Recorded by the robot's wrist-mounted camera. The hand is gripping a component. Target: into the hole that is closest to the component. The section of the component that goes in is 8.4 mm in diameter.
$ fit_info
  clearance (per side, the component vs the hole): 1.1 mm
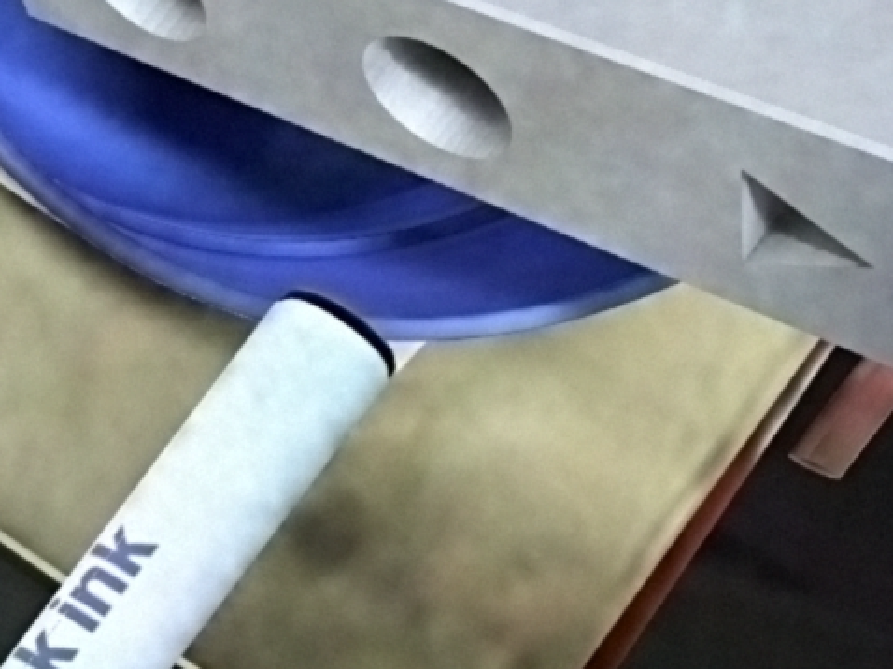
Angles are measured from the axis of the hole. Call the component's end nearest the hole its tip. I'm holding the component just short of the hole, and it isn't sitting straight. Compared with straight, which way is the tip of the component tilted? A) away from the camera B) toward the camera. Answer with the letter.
B
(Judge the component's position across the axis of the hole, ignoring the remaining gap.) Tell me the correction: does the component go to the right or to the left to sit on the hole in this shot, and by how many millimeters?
To the left, 3.9 millimeters
